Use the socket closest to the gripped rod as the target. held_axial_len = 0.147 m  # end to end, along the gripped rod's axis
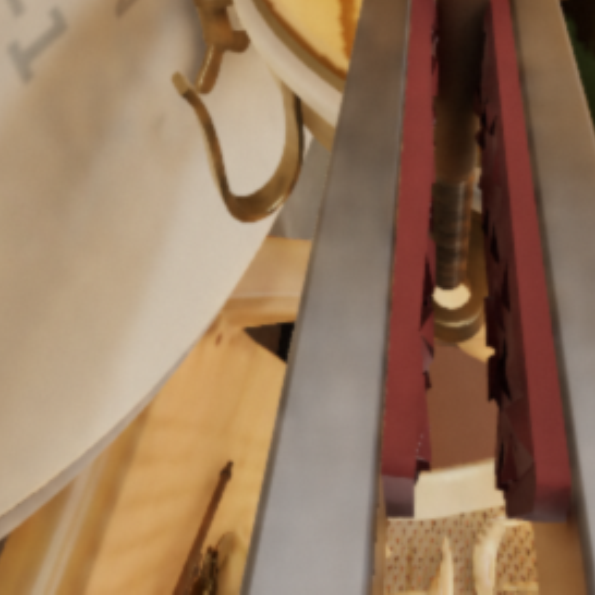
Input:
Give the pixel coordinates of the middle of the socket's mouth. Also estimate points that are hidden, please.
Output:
(450, 284)
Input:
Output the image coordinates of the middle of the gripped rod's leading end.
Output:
(445, 271)
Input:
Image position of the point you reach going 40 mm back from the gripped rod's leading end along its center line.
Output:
(457, 88)
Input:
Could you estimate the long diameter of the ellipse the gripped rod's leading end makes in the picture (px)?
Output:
43 px
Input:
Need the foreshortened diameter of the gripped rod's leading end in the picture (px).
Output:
38 px
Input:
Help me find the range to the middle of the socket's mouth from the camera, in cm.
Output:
10.8 cm
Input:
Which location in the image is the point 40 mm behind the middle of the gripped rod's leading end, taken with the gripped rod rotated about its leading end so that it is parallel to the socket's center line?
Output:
(434, 71)
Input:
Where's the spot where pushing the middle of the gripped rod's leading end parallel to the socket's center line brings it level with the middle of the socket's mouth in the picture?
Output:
(446, 285)
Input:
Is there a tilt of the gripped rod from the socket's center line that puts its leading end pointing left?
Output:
Yes
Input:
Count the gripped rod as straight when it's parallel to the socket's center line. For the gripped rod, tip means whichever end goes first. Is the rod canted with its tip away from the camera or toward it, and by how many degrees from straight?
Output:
Tip away from the camera, 4°
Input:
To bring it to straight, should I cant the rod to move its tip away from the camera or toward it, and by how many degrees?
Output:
Tip toward the camera, 4°
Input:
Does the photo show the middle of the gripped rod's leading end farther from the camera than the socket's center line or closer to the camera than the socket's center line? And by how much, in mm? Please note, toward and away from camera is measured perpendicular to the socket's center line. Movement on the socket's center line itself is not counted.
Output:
Closer, 0.1 mm
